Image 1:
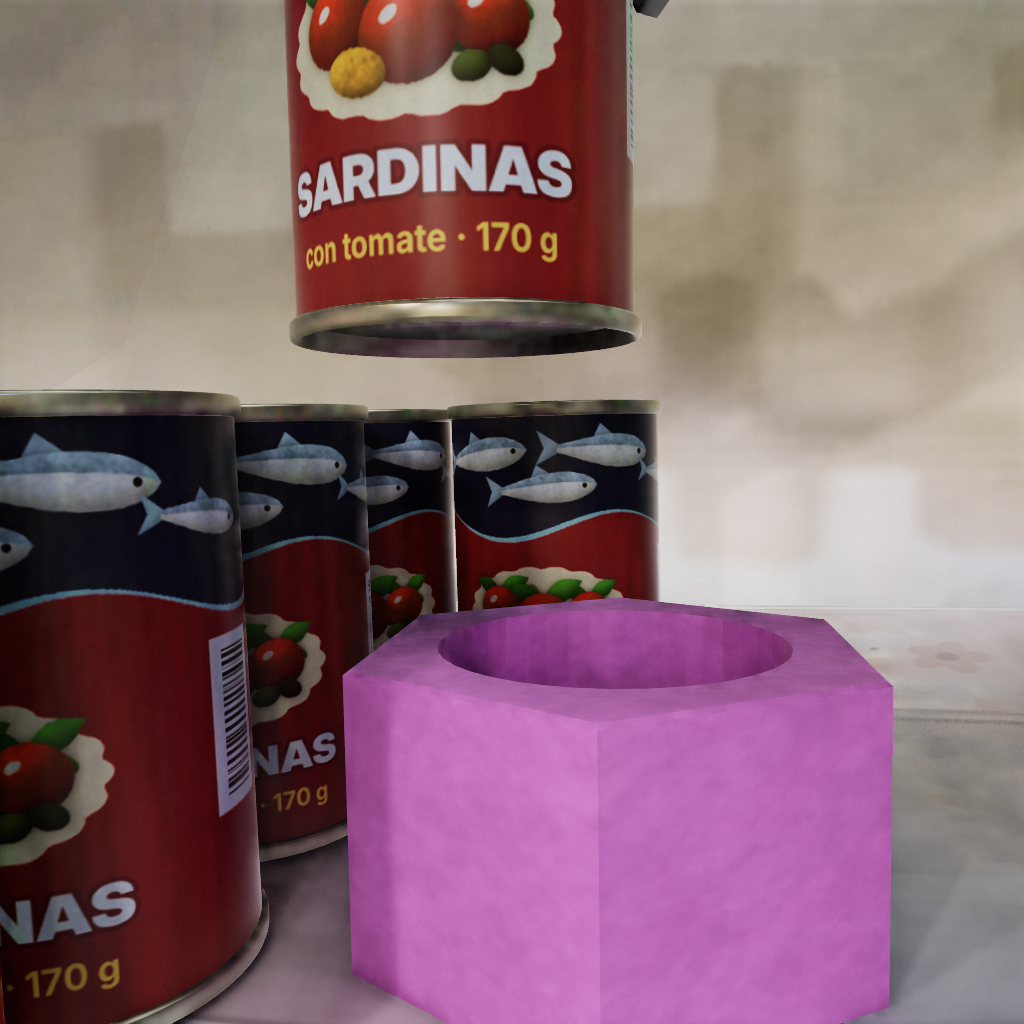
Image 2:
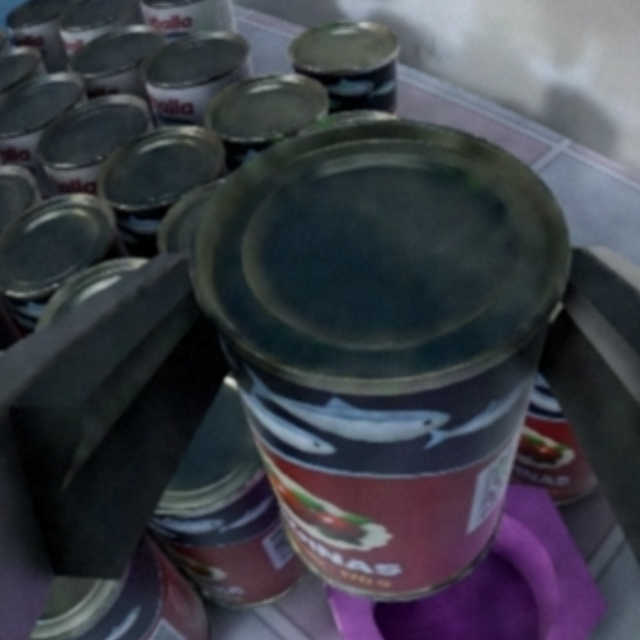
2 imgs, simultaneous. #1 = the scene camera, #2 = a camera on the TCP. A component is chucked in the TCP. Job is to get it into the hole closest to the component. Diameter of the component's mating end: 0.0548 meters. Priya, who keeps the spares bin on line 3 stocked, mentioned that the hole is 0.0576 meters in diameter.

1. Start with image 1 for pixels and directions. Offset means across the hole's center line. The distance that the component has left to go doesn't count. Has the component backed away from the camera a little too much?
No

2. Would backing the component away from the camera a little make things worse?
No

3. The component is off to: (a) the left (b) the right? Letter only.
a

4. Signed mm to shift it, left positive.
-23 mm

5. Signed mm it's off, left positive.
23 mm
